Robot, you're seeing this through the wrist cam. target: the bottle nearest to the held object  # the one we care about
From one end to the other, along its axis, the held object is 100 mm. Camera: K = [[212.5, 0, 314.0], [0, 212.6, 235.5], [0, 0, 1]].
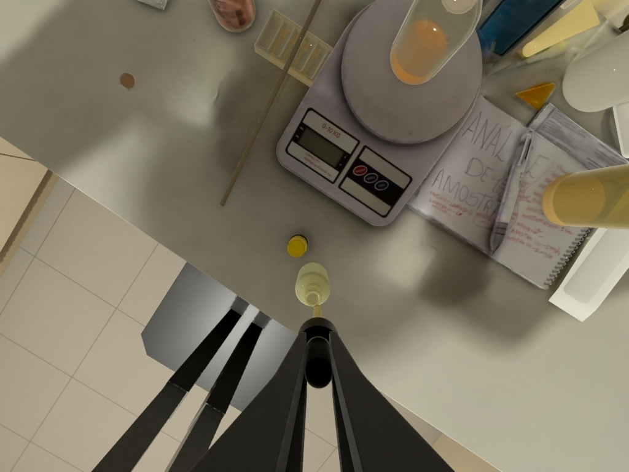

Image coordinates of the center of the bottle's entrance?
(313, 298)
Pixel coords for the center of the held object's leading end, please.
(317, 306)
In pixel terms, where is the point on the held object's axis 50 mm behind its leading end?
(317, 329)
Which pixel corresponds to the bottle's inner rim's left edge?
(307, 298)
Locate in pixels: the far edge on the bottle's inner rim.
(313, 304)
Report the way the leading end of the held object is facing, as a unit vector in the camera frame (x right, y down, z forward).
[0.01, 0.05, 1.00]
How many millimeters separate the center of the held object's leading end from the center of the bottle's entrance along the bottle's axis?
Can't tell exactly from this far: roughly 17 to 40 mm. A closer look would help.
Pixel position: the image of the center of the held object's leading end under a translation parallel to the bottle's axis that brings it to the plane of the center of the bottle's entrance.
(316, 294)
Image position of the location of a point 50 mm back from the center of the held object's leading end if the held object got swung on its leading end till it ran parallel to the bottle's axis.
(319, 341)
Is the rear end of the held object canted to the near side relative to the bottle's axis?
Yes
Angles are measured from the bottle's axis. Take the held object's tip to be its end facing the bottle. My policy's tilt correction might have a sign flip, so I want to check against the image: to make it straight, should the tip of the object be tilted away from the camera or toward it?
The tip should be tilted toward the camera.
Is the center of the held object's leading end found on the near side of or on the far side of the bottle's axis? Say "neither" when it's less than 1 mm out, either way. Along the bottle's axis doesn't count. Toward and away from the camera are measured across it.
Near side
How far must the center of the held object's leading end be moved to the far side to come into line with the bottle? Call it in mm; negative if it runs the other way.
4.2
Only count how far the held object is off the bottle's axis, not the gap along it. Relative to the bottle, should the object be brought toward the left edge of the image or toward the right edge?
It should be brought toward the left edge.
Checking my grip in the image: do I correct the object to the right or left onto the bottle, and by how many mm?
Left, 3.9 mm
